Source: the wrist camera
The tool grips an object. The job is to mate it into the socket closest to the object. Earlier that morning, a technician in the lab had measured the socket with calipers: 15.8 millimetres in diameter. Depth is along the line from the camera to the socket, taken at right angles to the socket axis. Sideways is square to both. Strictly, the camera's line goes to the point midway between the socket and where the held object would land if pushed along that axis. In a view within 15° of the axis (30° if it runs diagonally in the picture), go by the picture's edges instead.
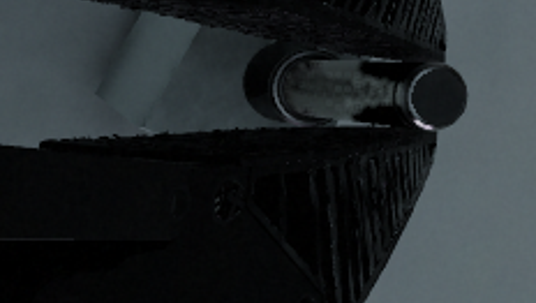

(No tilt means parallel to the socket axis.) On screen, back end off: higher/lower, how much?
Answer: Higher, 6°

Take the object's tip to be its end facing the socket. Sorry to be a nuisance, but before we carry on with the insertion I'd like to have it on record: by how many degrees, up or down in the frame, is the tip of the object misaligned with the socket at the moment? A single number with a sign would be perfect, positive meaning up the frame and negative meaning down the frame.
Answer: -6°

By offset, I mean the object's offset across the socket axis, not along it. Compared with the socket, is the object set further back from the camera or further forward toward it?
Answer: Further back
